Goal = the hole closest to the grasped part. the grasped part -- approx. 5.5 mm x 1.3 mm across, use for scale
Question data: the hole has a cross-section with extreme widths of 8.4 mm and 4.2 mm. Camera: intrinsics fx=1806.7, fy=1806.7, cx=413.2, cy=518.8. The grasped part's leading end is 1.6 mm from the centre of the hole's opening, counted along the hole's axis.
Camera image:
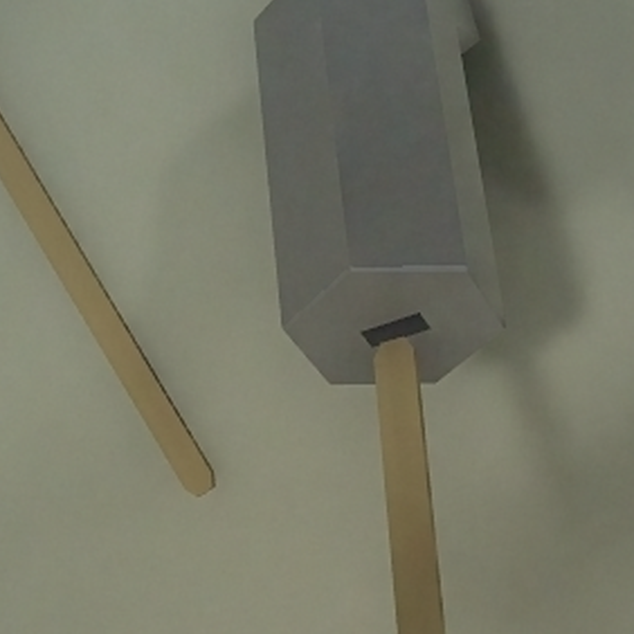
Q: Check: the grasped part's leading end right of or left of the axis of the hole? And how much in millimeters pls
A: Left, 0.4 mm
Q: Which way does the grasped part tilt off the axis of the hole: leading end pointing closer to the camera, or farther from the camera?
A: Farther
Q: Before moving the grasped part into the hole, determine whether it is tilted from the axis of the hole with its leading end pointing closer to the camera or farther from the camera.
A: Farther
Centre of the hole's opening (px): (395, 330)
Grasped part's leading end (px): (394, 342)
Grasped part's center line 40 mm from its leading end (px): (419, 615)
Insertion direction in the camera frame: [-0.11, -0.87, 0.48]
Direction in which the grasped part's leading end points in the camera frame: [-0.08, -0.85, 0.52]
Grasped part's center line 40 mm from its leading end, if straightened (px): (429, 620)
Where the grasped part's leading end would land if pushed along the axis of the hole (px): (392, 332)
